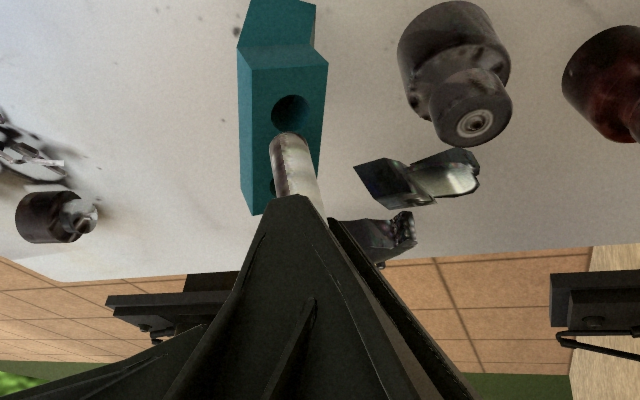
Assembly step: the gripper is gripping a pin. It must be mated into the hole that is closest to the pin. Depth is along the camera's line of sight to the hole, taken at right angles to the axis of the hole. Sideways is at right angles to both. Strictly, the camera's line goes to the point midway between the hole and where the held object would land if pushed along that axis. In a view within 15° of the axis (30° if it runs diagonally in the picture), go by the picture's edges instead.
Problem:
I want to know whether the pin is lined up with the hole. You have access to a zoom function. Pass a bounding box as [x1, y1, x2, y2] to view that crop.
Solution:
[200, 60, 350, 210]
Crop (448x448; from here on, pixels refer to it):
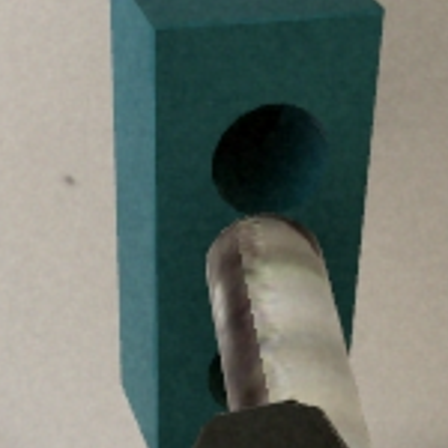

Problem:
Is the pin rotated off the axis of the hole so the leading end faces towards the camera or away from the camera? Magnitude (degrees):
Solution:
4° towards

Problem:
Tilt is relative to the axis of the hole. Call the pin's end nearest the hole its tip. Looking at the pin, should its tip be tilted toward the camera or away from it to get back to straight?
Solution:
away

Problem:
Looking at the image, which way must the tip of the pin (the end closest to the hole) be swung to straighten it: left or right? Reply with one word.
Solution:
left

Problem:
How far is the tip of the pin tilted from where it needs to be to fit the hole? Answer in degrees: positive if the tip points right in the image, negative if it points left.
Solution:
+13°
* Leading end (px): (261, 251)
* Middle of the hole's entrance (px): (271, 161)
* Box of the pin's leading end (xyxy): [204, 206, 318, 293]
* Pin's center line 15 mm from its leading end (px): (283, 353)
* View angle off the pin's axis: 42°
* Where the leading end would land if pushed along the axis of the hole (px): (221, 186)
